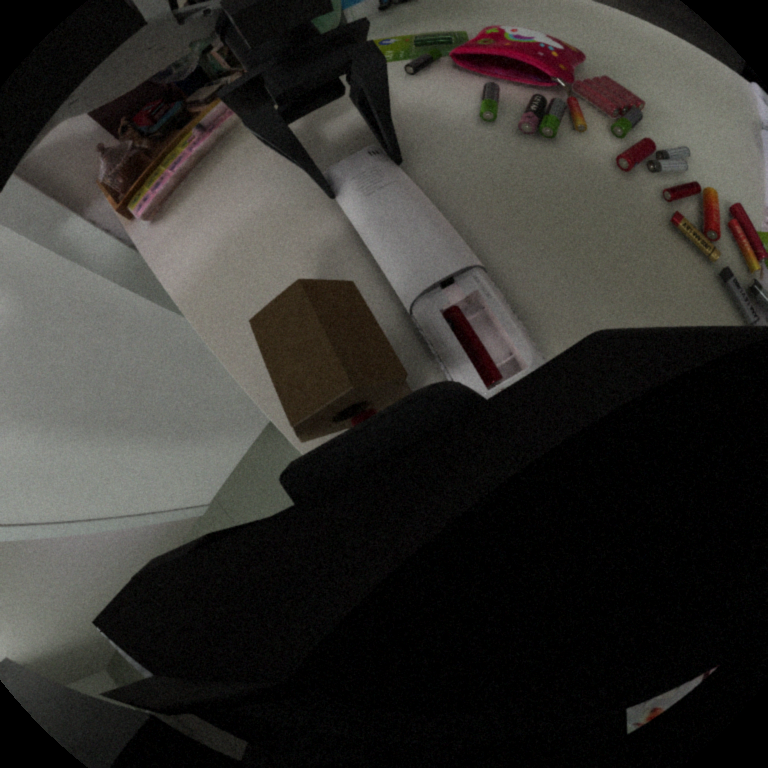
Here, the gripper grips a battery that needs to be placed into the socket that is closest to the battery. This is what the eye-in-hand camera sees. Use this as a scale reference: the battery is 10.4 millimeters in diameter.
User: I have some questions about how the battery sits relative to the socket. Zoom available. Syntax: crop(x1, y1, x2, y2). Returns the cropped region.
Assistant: crop(310, 350, 410, 450)
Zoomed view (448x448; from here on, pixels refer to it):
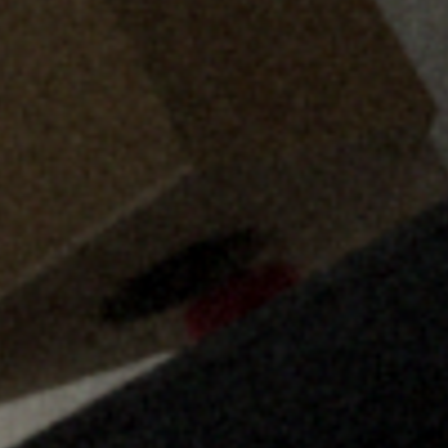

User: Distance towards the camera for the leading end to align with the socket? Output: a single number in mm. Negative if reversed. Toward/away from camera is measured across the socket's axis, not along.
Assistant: -1.8

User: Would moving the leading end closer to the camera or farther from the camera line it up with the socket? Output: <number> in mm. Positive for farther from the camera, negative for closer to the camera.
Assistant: +1.8

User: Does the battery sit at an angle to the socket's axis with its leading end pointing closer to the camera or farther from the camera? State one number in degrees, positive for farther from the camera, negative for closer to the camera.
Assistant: +4
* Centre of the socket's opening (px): [184, 277]
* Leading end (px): [236, 290]
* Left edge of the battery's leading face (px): [176, 320]
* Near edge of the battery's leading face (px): [228, 271]
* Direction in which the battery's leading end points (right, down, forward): [-0.46, -0.82, 0.34]
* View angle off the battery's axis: 73 deg
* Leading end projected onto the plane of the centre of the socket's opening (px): [217, 254]
